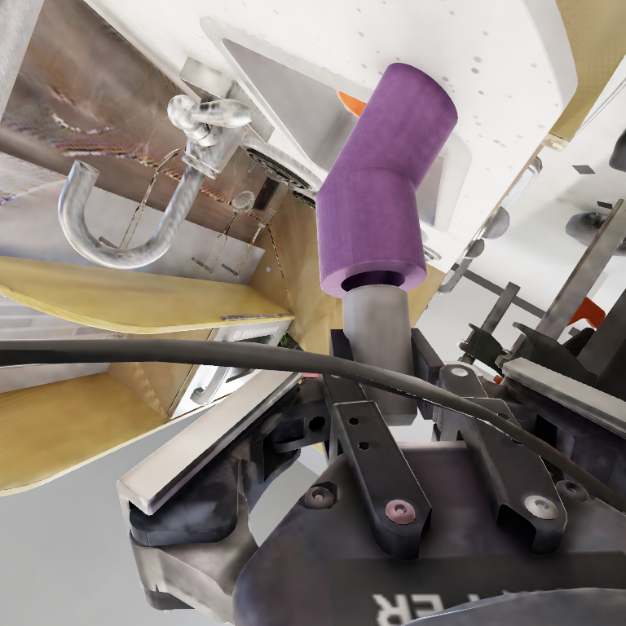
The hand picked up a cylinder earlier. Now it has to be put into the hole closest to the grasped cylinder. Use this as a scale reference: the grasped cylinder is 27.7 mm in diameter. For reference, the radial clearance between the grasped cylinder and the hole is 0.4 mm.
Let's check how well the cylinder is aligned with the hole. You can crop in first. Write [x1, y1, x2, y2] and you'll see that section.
[280, 170, 540, 430]
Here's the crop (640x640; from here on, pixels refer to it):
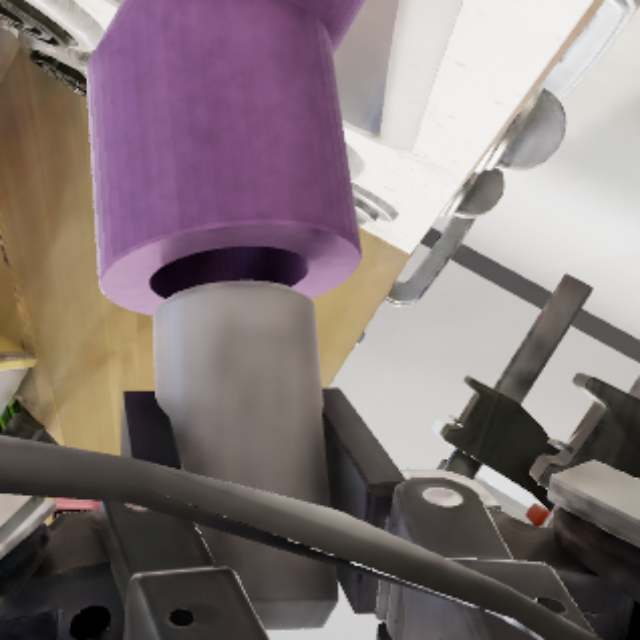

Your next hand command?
Swing the cylinder's rear end 2° right, pivoting on its leading end. Shift the cylinder 5.2 mm farther from the camera. Then guide it straight in.
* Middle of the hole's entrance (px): [228, 277]
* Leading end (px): [232, 303]
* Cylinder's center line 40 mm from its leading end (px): [245, 537]
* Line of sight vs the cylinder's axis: 72°
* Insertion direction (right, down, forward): [-0.05, -0.96, 0.29]
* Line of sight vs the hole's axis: 69°
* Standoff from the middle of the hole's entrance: 6.7 mm
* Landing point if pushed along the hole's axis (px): [228, 267]
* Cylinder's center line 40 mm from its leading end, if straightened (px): [256, 536]
